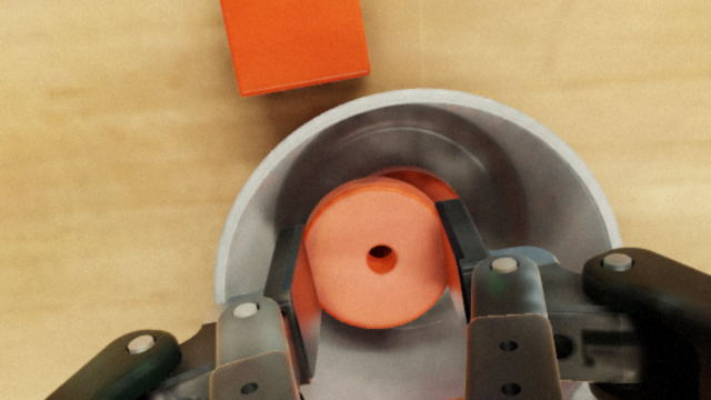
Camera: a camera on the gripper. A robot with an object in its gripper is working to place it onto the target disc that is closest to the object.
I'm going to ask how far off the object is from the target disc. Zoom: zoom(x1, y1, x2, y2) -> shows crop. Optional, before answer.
zoom(260, 60, 590, 390)
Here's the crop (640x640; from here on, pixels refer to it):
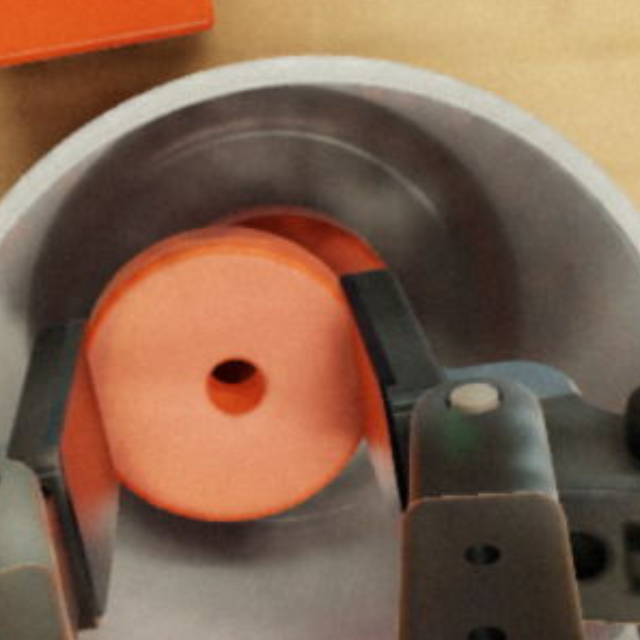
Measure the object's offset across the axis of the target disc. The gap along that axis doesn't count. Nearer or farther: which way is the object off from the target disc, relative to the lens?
Nearer
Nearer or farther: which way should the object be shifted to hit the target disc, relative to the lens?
Farther
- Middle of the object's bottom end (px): (224, 360)
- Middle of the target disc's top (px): (279, 343)
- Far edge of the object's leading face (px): (250, 485)
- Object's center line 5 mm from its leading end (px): (225, 374)
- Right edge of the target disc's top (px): (408, 317)
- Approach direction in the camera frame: [-0.01, -0.24, 0.97]
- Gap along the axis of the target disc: 14 mm
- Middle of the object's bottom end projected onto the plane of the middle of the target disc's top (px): (220, 330)
